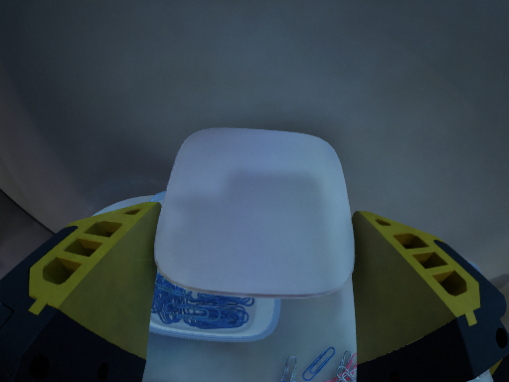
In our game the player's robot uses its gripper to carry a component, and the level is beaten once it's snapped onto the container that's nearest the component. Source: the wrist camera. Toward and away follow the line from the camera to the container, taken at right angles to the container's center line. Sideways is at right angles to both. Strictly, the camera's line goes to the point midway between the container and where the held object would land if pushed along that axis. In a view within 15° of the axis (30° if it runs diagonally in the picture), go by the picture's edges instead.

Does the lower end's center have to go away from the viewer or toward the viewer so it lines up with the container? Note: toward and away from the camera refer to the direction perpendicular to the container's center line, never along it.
toward
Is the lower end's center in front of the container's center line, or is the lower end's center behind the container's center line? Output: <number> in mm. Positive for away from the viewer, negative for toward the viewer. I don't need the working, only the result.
24
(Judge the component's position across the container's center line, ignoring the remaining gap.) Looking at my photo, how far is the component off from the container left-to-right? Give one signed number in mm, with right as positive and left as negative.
+9 mm
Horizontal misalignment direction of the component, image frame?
right
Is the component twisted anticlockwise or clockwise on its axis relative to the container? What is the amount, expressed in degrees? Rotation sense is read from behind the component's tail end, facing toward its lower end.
1 degree clockwise
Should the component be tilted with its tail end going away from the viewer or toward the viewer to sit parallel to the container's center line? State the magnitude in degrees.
8 degrees away
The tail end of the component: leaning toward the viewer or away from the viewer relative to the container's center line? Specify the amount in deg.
8 degrees toward
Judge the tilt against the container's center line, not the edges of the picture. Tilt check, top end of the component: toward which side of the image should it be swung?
Right
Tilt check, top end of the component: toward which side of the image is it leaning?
Left
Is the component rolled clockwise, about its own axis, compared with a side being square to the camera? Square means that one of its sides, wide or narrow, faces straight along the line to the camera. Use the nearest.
no
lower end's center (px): [257, 202]
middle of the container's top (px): [207, 260]
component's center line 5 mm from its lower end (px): [258, 197]
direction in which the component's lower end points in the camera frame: [-0.05, 0.52, 0.85]
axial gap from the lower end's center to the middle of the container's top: 27 mm
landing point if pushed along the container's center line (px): [243, 228]
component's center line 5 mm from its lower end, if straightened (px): [261, 196]
